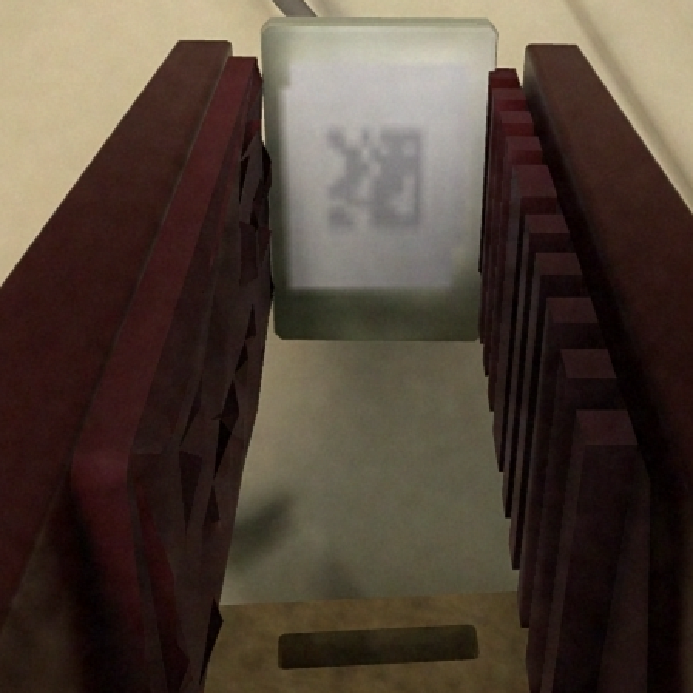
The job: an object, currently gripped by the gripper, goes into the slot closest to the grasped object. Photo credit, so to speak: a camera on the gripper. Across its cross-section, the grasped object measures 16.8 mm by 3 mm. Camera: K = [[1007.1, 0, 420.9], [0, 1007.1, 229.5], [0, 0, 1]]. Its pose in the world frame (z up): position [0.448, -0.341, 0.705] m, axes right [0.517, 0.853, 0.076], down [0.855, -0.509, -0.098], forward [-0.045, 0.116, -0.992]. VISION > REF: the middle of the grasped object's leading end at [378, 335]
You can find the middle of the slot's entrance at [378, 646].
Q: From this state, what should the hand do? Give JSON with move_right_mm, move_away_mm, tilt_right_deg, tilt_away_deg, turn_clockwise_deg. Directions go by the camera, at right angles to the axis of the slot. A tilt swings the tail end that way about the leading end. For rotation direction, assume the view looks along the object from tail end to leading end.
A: {"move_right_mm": 0.0, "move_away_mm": -8.3, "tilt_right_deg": 0, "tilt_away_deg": -4, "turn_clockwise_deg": -2}
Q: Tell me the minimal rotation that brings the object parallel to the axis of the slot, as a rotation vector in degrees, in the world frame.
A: [2, 4, 0]
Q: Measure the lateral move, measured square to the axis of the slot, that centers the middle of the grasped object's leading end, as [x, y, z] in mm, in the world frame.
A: [3.9, -2.6, 6.8]
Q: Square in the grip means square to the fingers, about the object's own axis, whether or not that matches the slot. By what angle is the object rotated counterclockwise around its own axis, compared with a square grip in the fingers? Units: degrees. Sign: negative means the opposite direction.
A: +1
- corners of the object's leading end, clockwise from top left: [276, 326], [478, 325], [482, 344], [273, 345]
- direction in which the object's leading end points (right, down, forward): [-0.02, 0.91, 0.42]
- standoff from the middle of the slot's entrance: 27.2 mm
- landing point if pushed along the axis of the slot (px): [378, 572]
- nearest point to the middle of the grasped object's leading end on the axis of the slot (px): [378, 399]
